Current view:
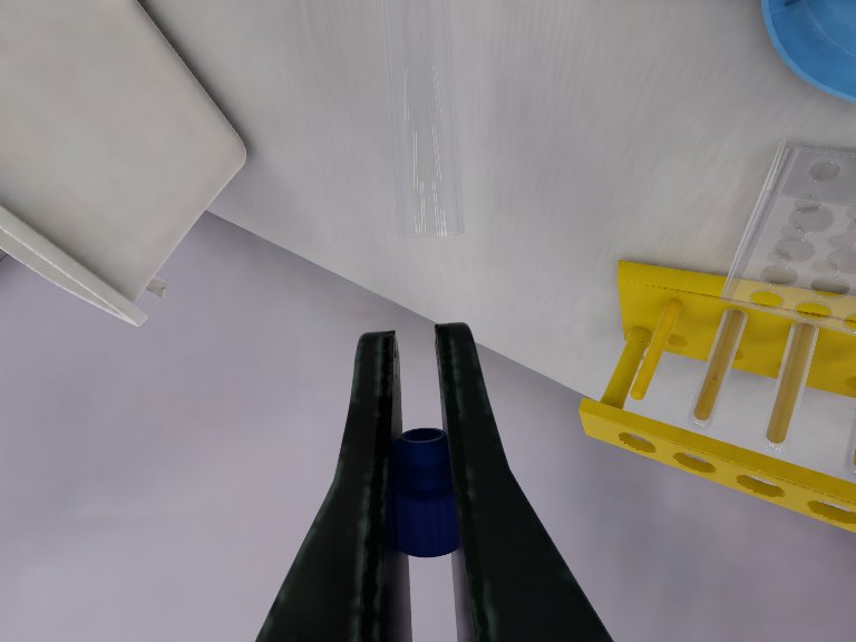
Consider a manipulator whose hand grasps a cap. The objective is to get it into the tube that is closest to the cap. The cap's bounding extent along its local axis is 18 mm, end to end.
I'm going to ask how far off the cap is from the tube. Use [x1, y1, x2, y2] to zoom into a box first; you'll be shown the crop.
[140, 130, 600, 590]
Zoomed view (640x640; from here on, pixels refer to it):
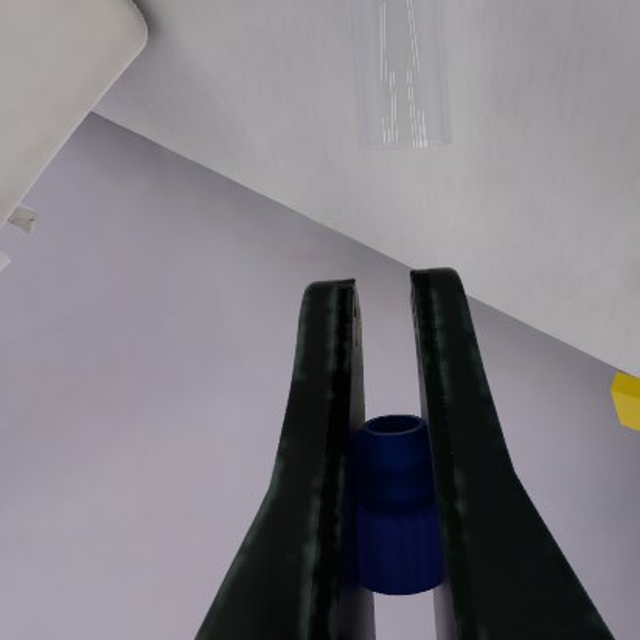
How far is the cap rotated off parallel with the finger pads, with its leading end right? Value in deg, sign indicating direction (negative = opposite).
0
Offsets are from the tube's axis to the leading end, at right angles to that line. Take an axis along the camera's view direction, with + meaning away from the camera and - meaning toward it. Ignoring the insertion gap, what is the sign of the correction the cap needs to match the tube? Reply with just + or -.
+
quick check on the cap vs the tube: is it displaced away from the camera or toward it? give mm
toward the camera, 8 mm
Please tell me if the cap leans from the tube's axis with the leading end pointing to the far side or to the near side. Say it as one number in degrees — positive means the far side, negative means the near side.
-1
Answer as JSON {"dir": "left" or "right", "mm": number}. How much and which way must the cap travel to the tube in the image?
{"dir": "right", "mm": 4}
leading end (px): [393, 424]
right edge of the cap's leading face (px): [436, 421]
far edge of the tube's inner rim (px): [404, 148]
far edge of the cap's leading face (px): [393, 411]
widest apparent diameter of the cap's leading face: 85 px
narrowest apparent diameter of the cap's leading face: 27 px
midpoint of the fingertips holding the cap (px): [392, 335]
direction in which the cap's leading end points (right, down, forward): [-0.07, -0.99, -0.09]
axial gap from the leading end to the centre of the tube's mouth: 33 mm
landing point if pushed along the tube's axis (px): [374, 139]
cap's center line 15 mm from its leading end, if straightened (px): [402, 545]
